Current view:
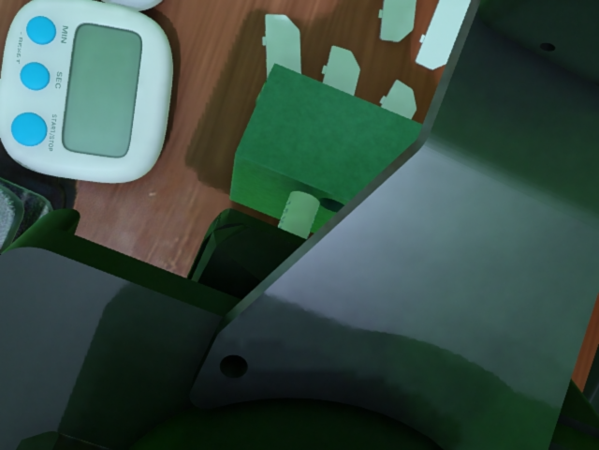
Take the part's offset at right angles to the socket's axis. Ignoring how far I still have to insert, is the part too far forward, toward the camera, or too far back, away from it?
It's too far forward.
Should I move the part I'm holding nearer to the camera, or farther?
I should move it farther.
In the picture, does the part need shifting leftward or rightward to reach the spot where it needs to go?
It needs shifting rightward.
